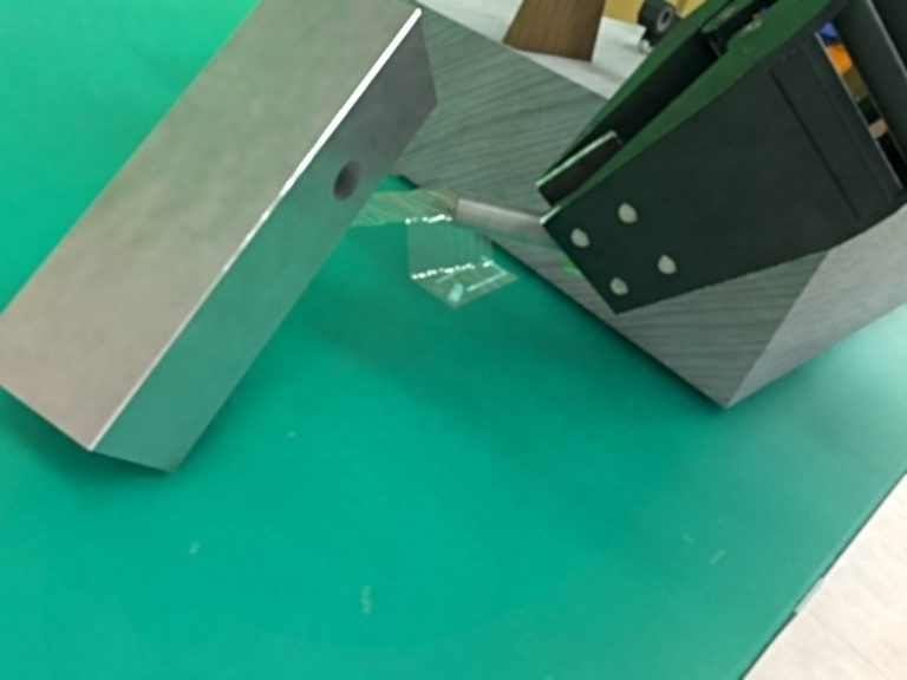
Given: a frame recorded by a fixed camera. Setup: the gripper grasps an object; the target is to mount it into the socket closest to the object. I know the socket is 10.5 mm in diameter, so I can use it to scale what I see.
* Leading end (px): (455, 208)
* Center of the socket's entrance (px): (347, 180)
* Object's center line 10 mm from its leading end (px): (498, 219)
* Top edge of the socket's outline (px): (357, 160)
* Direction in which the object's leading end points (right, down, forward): [-0.97, -0.23, -0.03]
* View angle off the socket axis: 61°
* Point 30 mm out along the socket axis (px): (455, 237)
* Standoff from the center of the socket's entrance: 27 mm
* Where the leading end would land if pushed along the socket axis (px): (357, 158)
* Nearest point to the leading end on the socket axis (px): (444, 231)
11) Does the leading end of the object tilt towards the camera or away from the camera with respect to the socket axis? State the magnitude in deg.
19° towards
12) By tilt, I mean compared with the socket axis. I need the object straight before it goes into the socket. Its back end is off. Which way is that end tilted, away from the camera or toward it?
Away from the camera.
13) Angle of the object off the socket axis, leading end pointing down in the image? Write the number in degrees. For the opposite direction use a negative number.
13
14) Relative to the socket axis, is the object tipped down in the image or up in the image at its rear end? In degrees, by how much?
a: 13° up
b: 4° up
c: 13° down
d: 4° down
a
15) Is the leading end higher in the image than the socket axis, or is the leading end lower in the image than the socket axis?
Higher
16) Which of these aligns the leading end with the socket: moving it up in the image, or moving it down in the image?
Down
